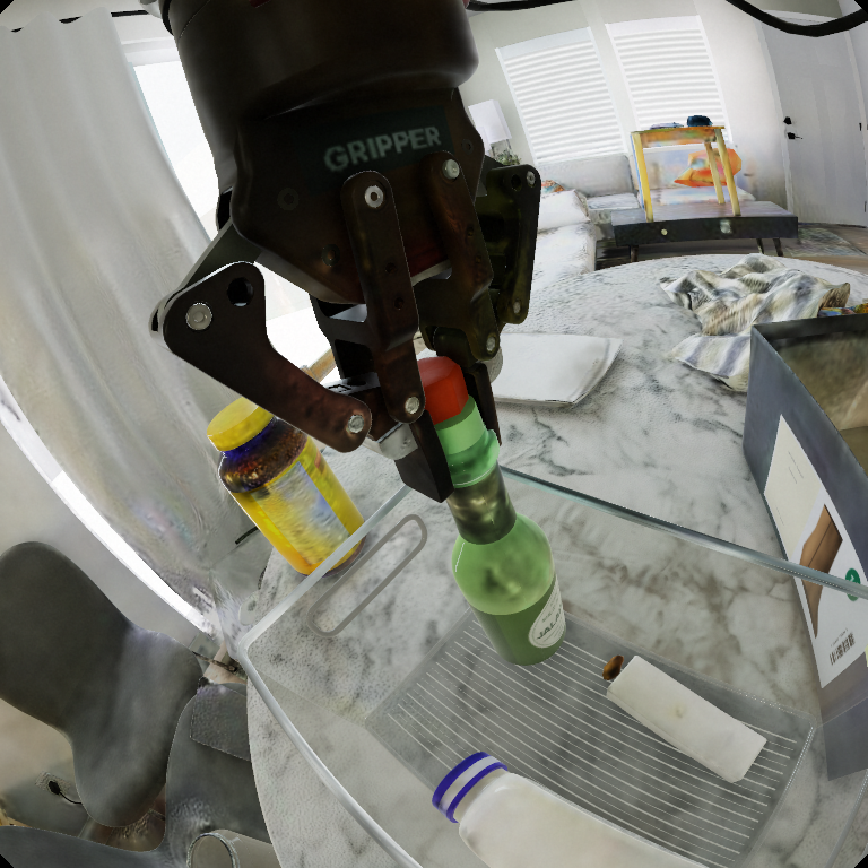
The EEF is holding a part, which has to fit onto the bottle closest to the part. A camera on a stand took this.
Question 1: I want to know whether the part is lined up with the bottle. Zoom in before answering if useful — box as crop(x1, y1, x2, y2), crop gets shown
crop(370, 350, 500, 480)
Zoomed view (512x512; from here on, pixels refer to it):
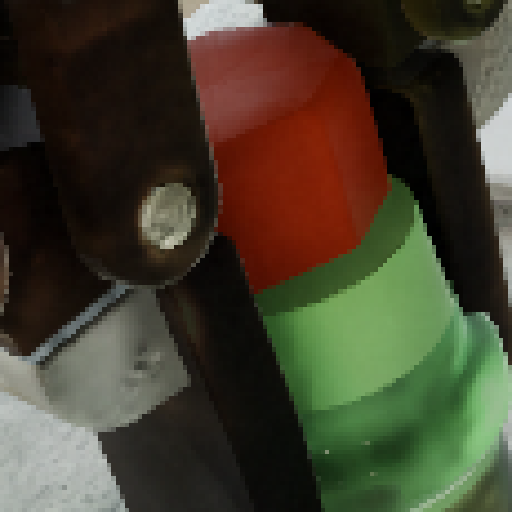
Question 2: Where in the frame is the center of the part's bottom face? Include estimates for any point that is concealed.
(252, 216)
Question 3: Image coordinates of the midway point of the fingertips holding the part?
(335, 451)
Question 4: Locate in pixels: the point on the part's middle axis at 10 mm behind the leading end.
(221, 119)
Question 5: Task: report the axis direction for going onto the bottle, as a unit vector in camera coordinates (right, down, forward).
[0.33, 0.76, 0.56]
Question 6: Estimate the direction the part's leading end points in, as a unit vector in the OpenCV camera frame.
[0.26, 0.78, 0.57]
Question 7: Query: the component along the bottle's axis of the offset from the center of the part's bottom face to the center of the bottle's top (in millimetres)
1
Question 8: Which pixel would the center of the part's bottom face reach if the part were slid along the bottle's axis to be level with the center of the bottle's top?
(257, 229)
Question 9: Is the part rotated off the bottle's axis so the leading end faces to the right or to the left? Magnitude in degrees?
4 degrees left
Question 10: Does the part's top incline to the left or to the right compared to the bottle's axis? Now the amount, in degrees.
4 degrees right
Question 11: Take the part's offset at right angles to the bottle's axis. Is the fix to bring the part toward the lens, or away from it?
Toward the lens, 3 mm.
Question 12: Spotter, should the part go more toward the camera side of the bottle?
Yes
